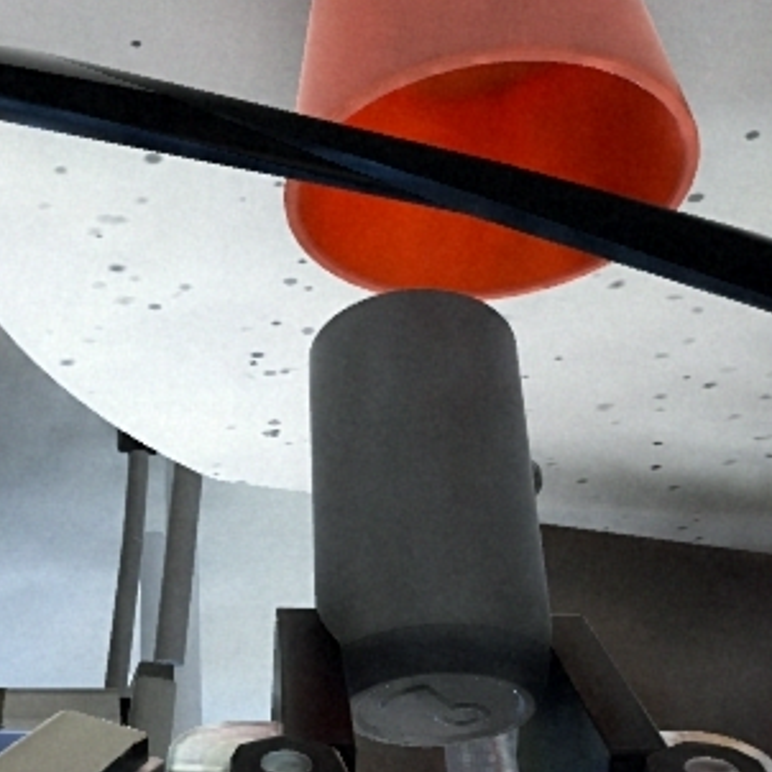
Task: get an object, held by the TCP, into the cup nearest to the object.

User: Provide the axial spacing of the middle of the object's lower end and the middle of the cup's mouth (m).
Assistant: 0.0224
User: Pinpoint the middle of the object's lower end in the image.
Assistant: (410, 345)
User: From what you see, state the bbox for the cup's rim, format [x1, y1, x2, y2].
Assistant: [298, 63, 685, 297]
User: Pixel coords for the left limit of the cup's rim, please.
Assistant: (299, 221)
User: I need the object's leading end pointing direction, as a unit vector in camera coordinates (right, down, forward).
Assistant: [0.00, -0.86, 0.51]
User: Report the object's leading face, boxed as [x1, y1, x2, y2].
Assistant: [310, 279, 511, 404]
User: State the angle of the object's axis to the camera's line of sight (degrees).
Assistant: 52
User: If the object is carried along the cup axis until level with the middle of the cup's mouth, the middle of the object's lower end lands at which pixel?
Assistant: (398, 207)
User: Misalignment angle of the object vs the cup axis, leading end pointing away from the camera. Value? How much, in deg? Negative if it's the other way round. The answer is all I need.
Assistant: 8
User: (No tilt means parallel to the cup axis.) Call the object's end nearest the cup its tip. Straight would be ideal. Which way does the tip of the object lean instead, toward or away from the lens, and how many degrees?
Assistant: Away from the lens, 8°
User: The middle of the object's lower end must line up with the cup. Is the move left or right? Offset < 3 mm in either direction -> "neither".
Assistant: Right
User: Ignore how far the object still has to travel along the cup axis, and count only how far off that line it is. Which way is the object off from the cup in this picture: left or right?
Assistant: left
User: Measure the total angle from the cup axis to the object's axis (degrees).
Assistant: 8
